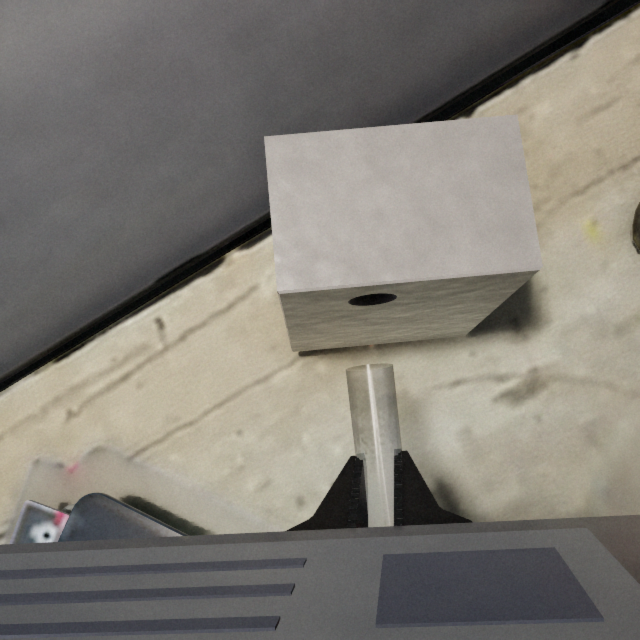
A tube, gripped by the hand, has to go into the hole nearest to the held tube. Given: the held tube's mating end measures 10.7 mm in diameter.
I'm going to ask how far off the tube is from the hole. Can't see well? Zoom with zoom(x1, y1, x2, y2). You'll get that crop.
zoom(230, 250, 560, 580)
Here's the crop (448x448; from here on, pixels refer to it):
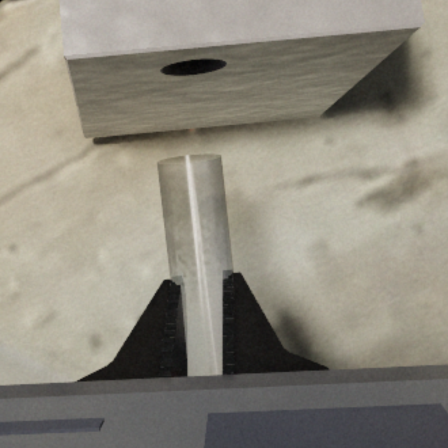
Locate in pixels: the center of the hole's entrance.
(193, 67)
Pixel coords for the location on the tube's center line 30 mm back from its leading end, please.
(209, 344)
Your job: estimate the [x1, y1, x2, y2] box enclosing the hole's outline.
[160, 58, 226, 75]
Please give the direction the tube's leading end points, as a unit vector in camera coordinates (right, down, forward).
[-0.10, -0.97, 0.20]
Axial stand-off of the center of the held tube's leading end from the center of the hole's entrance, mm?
15.9 mm
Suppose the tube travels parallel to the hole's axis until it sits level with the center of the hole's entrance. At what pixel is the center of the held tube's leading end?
(178, 67)
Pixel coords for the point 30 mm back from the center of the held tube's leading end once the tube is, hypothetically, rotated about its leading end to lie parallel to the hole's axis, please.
(209, 344)
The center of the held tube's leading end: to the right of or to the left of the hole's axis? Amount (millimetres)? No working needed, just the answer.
left, 2.5 mm
